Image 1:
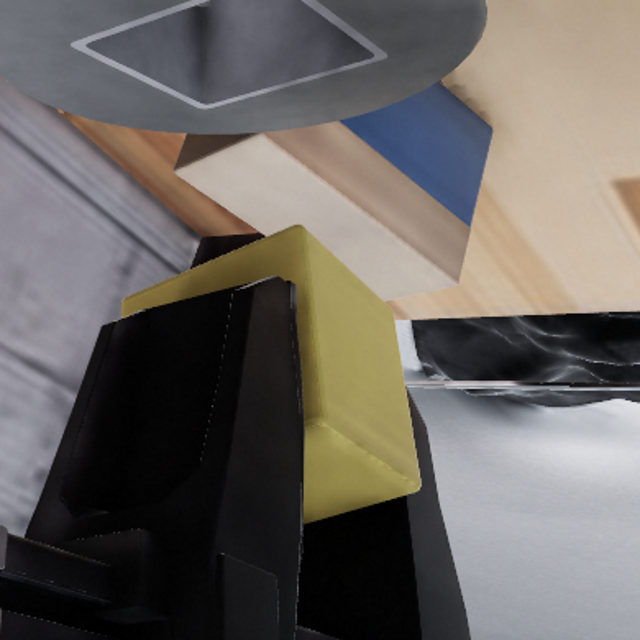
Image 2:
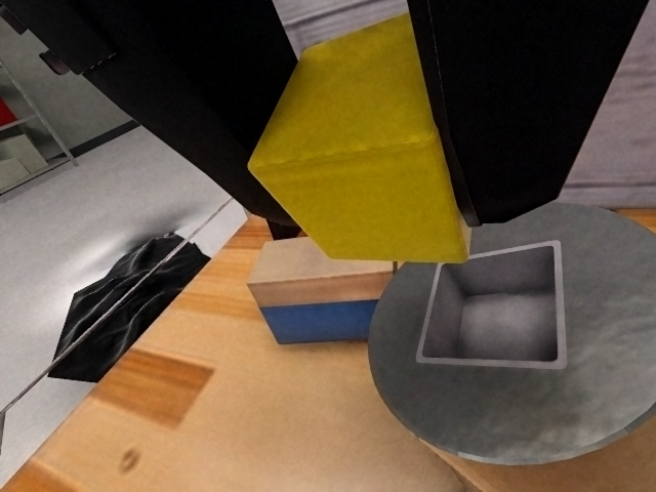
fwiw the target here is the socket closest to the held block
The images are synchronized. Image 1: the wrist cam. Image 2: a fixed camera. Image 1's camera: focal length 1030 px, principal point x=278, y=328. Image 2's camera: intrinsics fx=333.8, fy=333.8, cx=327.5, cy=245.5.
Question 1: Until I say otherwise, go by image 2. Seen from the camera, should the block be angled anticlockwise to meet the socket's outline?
Yes

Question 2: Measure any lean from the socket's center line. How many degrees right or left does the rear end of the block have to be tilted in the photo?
8° left.

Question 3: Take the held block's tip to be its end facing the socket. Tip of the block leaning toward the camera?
No

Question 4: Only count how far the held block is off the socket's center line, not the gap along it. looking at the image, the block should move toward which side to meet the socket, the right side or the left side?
the right side

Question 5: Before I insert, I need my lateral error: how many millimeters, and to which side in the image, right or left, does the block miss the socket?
2.2 mm, left
